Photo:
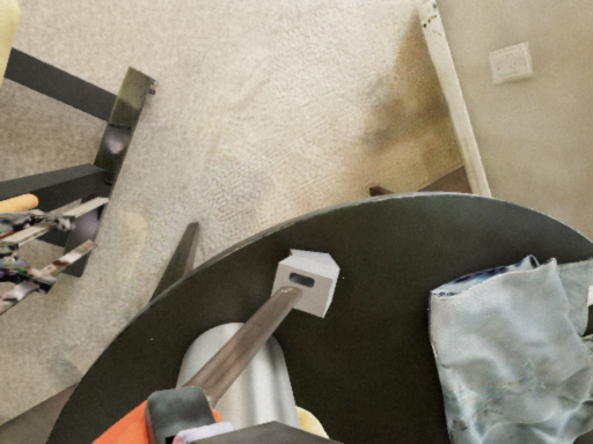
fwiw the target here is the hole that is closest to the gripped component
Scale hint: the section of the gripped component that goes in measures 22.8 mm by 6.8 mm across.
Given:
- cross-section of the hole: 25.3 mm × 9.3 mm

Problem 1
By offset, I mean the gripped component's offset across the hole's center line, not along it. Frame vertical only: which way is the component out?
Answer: Toward the bottom
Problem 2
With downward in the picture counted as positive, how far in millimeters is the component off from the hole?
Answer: +9 mm
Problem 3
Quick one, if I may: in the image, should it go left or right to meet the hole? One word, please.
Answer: right
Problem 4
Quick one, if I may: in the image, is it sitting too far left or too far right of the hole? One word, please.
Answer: left
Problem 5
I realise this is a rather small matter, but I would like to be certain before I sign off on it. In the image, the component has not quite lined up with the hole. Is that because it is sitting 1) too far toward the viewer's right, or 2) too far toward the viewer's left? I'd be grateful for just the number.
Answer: 2
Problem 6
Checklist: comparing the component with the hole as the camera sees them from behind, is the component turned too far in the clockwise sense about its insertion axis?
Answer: No
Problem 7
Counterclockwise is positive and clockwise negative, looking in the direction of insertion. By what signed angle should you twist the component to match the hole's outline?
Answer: -8°
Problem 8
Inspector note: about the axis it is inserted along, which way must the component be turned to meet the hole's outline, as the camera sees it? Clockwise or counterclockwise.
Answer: clockwise
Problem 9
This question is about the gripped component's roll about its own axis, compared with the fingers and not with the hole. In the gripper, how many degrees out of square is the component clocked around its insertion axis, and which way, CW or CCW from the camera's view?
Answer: 13° CCW
